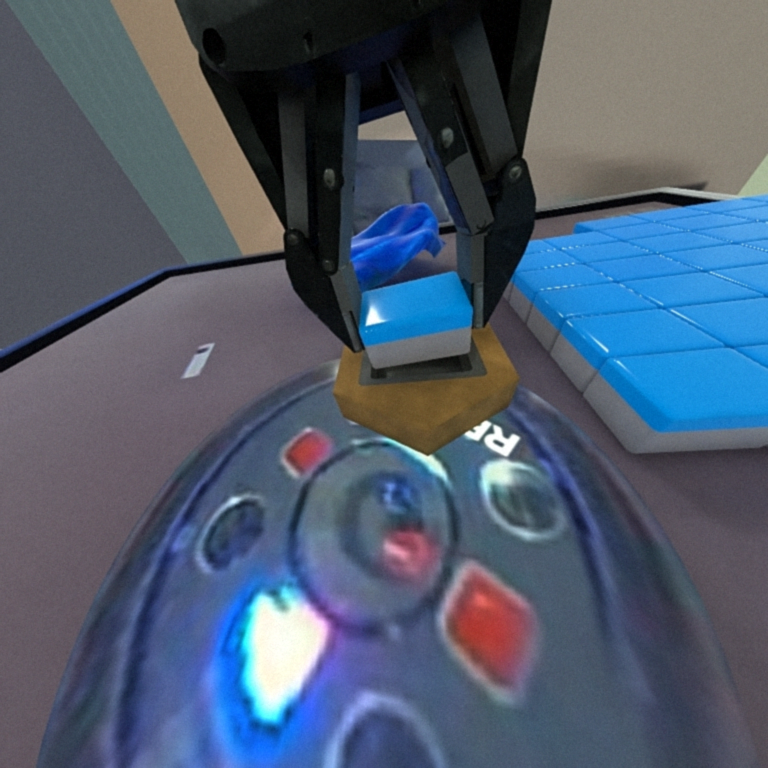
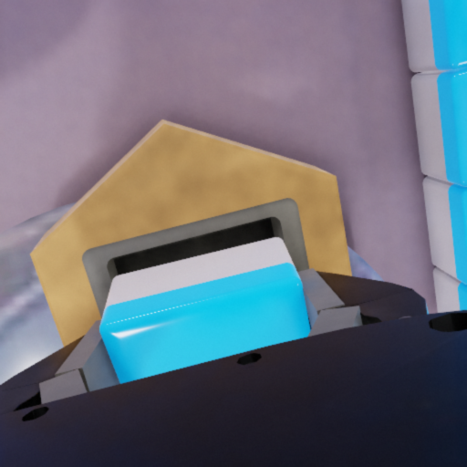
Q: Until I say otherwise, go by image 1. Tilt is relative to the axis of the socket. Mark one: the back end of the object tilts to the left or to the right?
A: left
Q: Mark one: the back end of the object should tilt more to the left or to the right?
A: right
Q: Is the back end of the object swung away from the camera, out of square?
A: No
